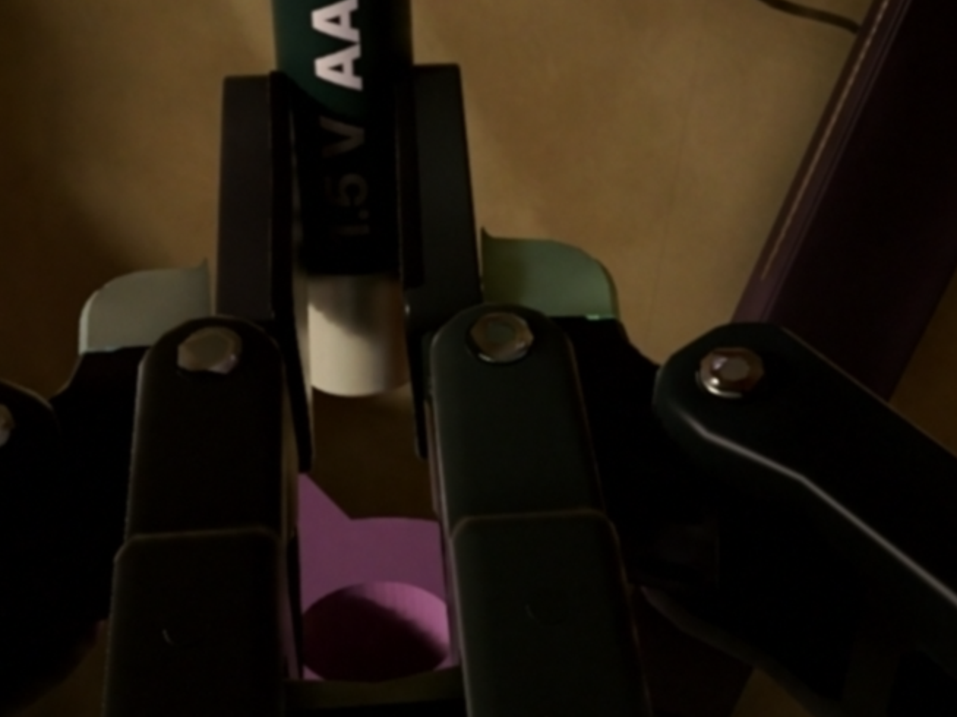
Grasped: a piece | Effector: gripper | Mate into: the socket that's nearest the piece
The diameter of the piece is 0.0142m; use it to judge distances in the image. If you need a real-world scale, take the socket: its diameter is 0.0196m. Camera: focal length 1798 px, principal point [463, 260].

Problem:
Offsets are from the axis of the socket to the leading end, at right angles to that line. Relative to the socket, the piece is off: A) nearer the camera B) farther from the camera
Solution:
B
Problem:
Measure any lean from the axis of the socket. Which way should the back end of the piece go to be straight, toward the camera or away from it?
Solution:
Toward the camera, by 2°.
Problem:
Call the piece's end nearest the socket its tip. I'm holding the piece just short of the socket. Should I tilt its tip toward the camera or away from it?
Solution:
Away from the camera.
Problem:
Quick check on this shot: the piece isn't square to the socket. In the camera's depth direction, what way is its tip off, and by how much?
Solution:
Toward the camera, 2°
